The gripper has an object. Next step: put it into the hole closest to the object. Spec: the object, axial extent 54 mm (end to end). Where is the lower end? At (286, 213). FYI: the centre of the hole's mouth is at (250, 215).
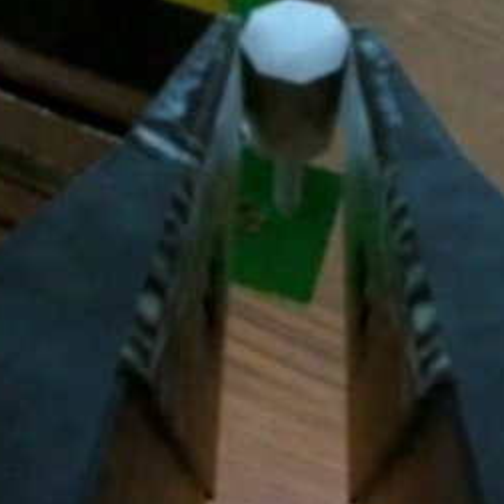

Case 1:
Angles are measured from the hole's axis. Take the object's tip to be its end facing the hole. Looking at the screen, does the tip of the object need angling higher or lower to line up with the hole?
Higher

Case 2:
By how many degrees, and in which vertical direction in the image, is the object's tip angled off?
14° down

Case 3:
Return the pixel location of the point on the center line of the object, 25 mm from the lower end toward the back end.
(289, 148)

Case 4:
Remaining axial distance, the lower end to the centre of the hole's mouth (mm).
Hard to tell from nearly end-on: roughly 0 to 11 mm. A look from the side would help.

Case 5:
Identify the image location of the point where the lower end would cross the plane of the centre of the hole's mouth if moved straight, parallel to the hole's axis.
(286, 215)

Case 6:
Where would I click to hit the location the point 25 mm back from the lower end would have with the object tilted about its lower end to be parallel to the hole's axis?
(286, 182)

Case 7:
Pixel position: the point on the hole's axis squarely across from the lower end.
(250, 213)
